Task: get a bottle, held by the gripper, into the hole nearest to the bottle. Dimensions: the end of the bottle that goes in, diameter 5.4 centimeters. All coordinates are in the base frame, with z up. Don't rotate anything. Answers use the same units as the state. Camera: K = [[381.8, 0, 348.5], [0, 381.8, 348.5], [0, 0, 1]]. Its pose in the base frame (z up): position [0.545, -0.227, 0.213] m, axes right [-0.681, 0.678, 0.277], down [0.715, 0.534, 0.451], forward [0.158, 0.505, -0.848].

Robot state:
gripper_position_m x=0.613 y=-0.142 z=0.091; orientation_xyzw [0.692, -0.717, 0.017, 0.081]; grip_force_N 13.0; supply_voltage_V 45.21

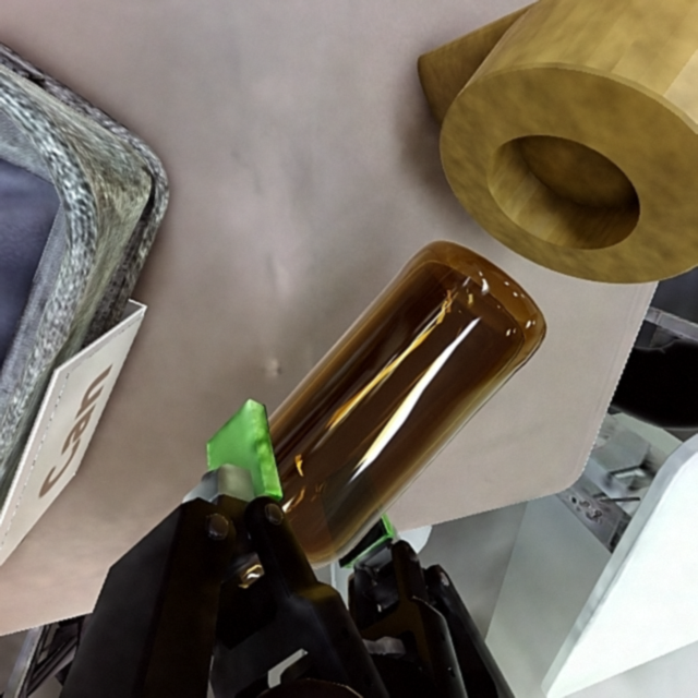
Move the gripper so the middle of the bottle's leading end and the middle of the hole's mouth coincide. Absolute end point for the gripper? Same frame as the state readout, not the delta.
x=0.574 y=-0.141 z=0.082
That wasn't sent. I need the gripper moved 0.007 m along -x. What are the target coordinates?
x=0.606 y=-0.142 z=0.091
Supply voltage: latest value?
45.21 V
